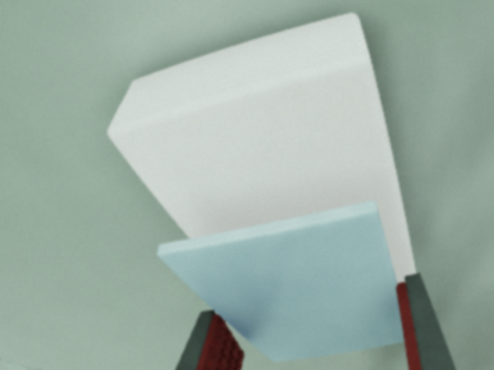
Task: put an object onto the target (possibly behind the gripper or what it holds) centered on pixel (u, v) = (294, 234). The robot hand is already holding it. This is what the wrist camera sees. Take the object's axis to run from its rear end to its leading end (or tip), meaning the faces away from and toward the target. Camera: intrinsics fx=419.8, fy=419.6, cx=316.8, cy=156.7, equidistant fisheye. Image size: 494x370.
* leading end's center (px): (308, 301)
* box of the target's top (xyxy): [102, 55, 419, 318]
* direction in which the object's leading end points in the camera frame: [-0.06, -0.69, 0.73]
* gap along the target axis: 14.3 mm
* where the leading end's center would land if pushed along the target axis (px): (307, 263)
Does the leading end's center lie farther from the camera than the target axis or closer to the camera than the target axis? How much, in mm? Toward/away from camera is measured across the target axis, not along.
farther, 16.2 mm
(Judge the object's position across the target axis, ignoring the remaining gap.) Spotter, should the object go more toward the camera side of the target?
Yes
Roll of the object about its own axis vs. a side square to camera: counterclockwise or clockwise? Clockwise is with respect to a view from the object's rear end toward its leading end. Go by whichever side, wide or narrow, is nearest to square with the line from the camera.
counterclockwise
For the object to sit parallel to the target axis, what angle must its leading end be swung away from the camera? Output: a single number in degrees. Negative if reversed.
-0.2
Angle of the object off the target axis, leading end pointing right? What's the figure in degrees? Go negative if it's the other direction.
-1.1
